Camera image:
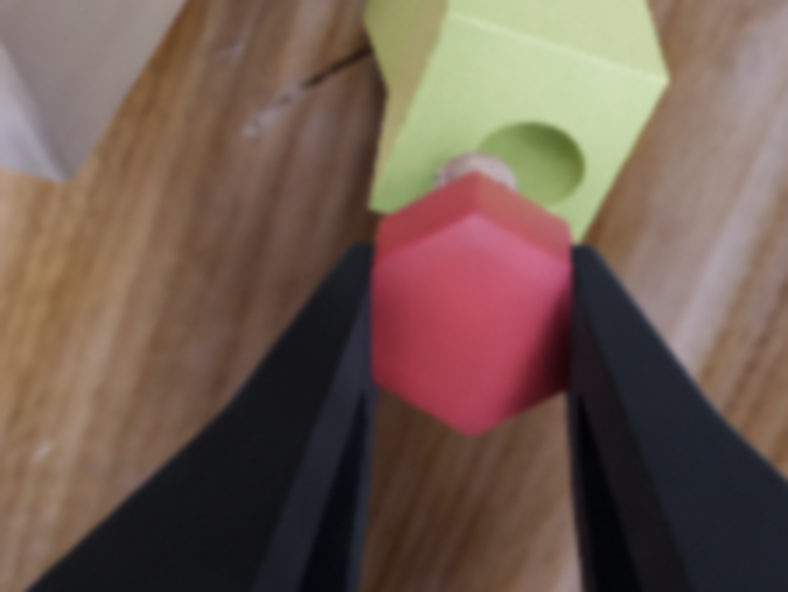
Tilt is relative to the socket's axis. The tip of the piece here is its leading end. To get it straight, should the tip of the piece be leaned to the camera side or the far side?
Lean it 18° to the camera side.

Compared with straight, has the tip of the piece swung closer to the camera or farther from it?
farther

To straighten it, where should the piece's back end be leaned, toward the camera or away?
It should be leaned away from the camera.

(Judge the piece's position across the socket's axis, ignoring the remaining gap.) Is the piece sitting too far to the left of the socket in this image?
Yes
